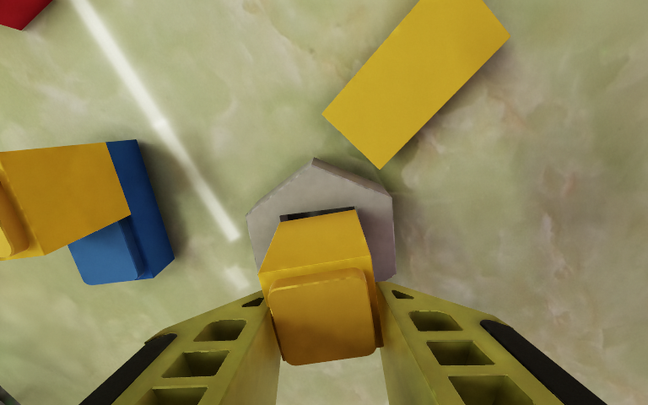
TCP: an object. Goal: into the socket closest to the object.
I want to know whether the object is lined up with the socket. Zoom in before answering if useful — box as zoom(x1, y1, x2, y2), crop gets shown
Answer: zoom(210, 180, 400, 370)
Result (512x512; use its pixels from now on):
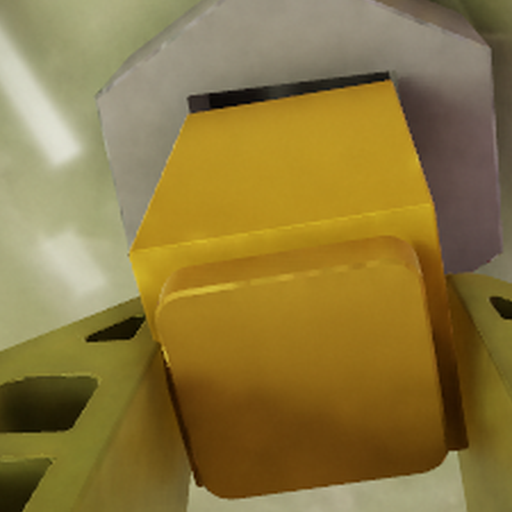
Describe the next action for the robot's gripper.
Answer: Twist the object 3° clockwise, as seen from its back end. Then guide it straight in.
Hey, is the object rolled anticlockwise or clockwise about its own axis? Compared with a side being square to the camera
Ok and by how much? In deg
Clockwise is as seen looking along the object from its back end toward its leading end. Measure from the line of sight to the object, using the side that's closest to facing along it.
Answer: anticlockwise, 10°
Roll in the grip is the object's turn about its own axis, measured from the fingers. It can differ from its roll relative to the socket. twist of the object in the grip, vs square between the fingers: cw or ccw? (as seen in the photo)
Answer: ccw
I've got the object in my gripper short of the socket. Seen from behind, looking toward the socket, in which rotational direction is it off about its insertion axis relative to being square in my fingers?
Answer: Counter-clockwise
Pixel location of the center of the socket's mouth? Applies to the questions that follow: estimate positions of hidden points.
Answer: [304, 178]
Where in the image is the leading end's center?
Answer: [307, 189]
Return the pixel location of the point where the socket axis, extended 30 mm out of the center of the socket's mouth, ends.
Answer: [301, 286]
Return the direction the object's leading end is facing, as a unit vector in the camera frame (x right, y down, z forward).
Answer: [0.00, -0.30, 0.95]
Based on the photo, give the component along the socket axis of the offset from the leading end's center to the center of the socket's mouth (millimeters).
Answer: 3.2 mm
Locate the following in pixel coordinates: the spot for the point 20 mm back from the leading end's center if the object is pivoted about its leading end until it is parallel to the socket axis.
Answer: [305, 258]
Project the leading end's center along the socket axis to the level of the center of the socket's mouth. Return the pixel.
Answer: [307, 180]
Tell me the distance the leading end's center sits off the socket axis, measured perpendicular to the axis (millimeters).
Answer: 0.5 mm
